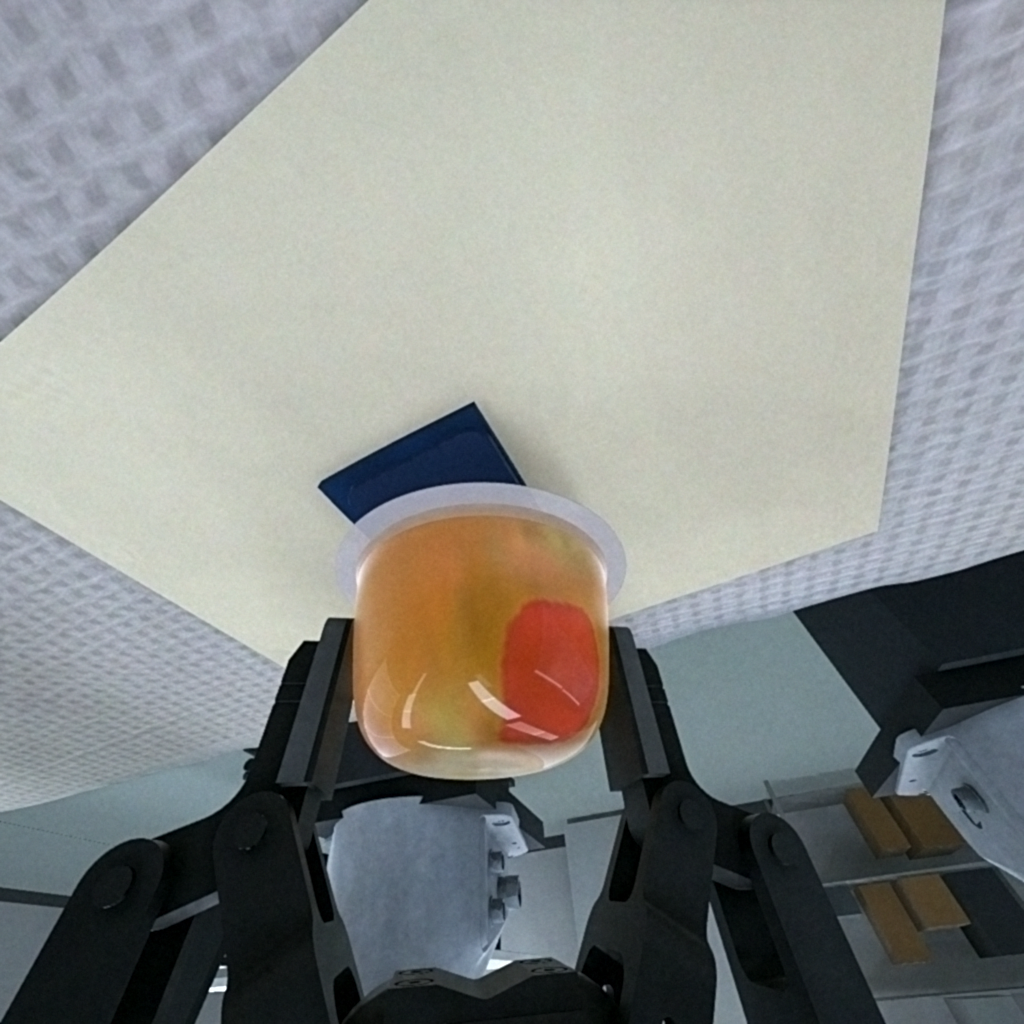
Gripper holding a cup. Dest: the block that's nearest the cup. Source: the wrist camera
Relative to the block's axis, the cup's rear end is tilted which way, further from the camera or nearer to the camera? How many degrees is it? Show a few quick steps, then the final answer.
Leading end at (481, 588)
30 mm back along its center line: (480, 686)
If it were straight, that would be at (480, 679)
The difference has a component of 8.7 px further from the camera
At about 1.97 px/mm, that's 8.7 / 1.97 = 4.4 mm
Its rear end leans asin(4.4 / 30) = 8° that way, so its leading end points nearer to the camera
Answer: 8 degrees further
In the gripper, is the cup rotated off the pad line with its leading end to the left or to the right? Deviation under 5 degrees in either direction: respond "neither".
neither
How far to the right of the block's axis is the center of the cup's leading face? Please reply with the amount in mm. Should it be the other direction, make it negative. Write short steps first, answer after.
Leading end at (481, 588), block at (453, 522)
Gap along the axis ≈ 32.9 mm
Pushed straight on, it lands at (481, 521)
Its miss has a component of 28.1 px to the right
Scale that way ≈ 2.64 px/mm
Offset = 28.1 / 2.64 = 10.6 mm
Answer: 10.6
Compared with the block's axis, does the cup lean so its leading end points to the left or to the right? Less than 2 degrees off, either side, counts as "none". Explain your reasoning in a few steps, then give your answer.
Leading end at (481, 588)
30 mm back along its center line: (480, 686)
If it were straight, that would be at (480, 679)
The difference has a component of 0.7 px to the right
At about 3.84 px/mm, that's 0.7 / 3.84 = 0.2 mm
Its rear end leans asin(0.2 / 30) = 0° that way
Answer: none
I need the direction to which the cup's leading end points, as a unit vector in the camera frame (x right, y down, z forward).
[-0.04, -0.73, 0.68]
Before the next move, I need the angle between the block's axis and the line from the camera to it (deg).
40
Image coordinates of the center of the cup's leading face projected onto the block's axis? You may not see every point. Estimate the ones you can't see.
(447, 589)
